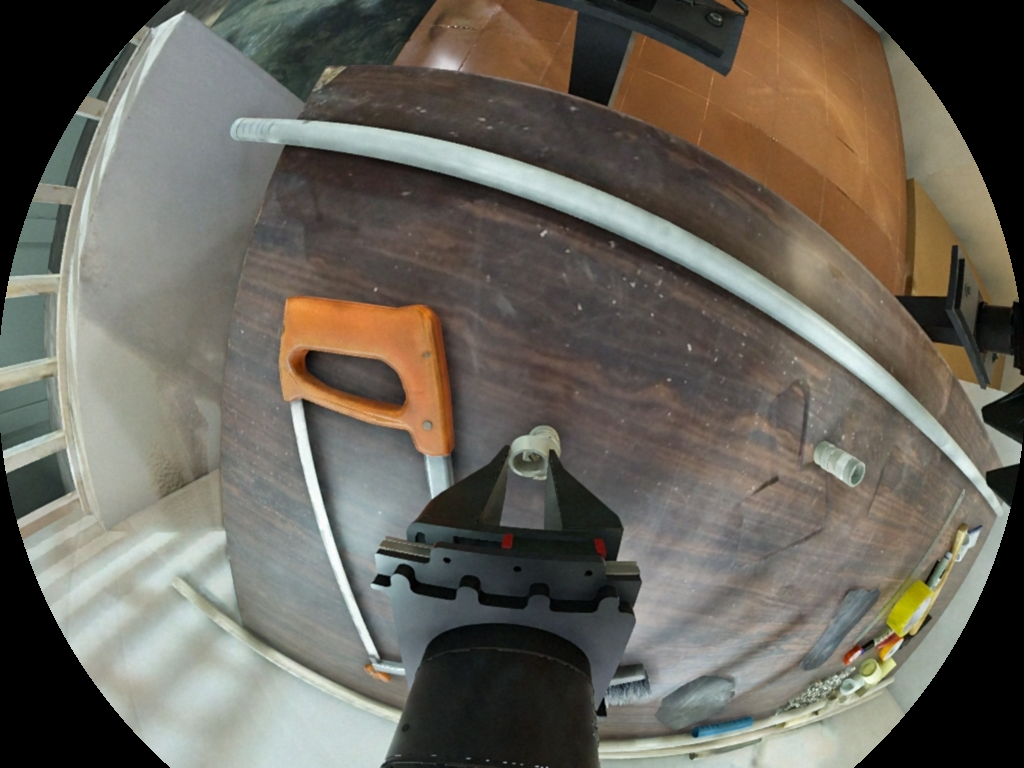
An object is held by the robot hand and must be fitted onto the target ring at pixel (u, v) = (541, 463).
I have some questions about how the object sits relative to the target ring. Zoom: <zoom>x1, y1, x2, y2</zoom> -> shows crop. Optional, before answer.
<zoom>460, 370, 580, 490</zoom>
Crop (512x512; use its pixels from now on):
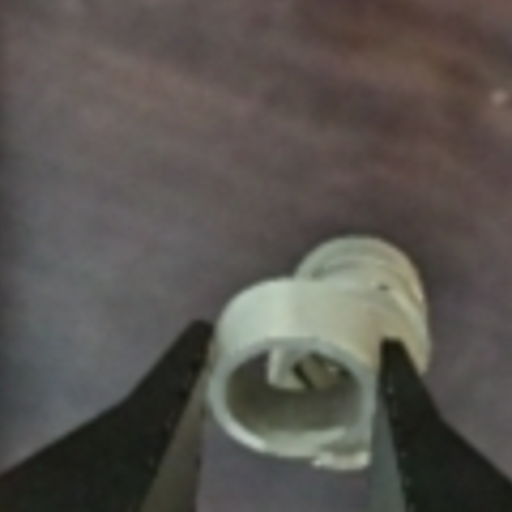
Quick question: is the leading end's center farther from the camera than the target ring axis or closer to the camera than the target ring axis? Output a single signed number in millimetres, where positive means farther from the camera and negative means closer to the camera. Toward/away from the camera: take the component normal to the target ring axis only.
-12.1
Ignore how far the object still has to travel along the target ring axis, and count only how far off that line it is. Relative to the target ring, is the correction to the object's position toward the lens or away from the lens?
Away from the lens
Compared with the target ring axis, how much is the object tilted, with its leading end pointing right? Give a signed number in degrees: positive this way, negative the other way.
+2.5
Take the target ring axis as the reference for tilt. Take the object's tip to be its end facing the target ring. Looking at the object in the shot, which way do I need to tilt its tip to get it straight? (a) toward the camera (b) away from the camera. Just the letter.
b
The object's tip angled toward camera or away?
toward
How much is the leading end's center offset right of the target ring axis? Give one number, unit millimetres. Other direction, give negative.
-6.2
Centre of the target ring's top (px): (346, 398)
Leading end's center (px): (299, 341)
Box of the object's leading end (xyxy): [215, 278, 383, 399]
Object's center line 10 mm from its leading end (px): (294, 397)
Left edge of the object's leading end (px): (215, 337)
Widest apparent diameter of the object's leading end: 168 px
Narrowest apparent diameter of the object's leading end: 122 px
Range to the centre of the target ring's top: 20.5 cm
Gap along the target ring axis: 9.9 mm
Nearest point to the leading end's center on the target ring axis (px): (346, 429)
